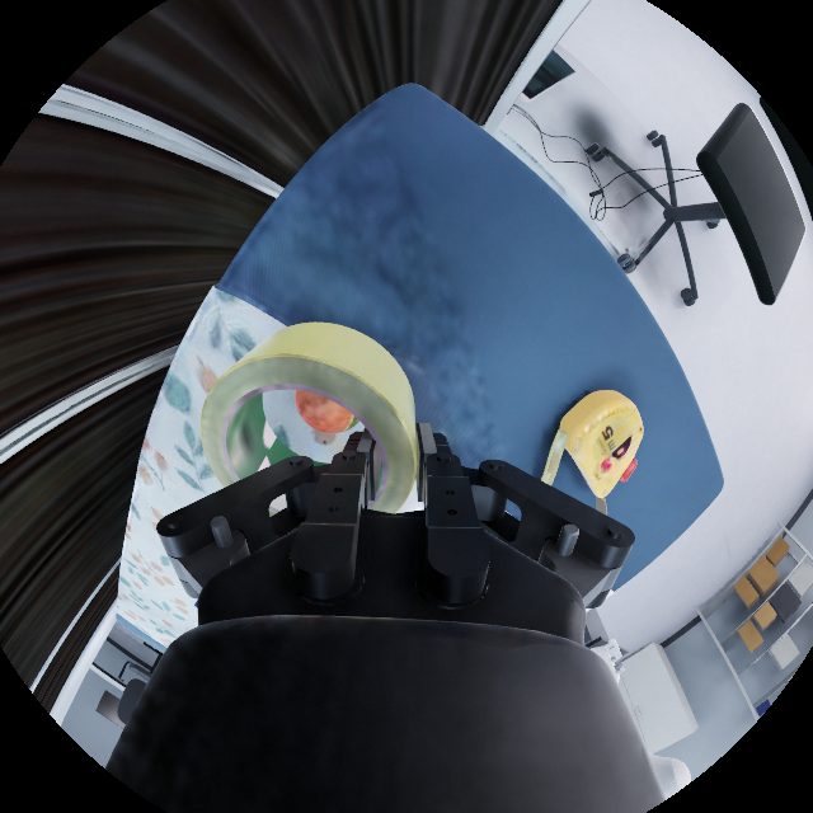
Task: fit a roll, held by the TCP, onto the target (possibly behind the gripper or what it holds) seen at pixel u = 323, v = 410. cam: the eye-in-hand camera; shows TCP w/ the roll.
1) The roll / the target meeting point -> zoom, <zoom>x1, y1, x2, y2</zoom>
<zoom>200, 320, 460, 580</zoom>
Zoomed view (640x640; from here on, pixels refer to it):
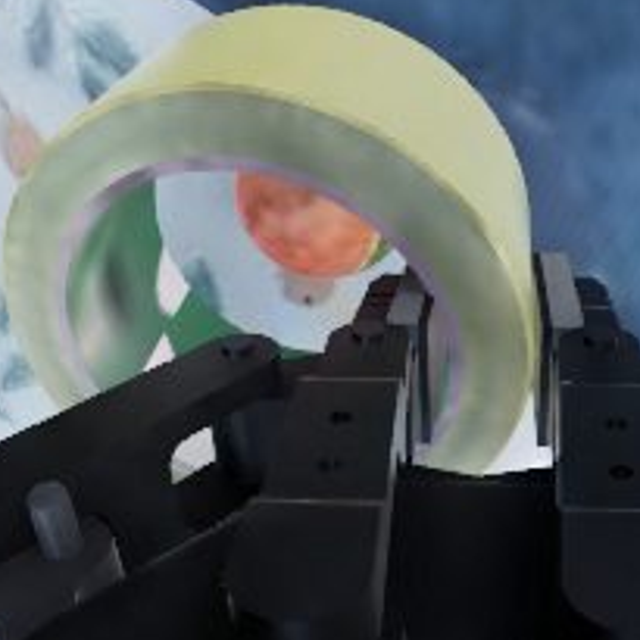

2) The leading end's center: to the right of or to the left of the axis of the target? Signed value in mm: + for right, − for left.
+2.2

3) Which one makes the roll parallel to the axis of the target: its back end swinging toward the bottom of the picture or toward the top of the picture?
Up

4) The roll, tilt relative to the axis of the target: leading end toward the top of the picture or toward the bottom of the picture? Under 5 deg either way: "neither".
Up

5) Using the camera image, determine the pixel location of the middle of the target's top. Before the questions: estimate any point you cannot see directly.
[303, 223]

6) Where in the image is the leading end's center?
[303, 225]

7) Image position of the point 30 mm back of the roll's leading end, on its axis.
[270, 300]

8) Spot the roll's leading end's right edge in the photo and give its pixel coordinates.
[529, 226]

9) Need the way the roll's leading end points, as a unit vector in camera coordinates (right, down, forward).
[0.00, -0.48, 0.88]

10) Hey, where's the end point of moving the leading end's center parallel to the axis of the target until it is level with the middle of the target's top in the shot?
[311, 212]

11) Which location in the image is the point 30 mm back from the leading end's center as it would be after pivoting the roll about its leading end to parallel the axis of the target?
[267, 285]

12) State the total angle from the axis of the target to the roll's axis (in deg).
7 deg
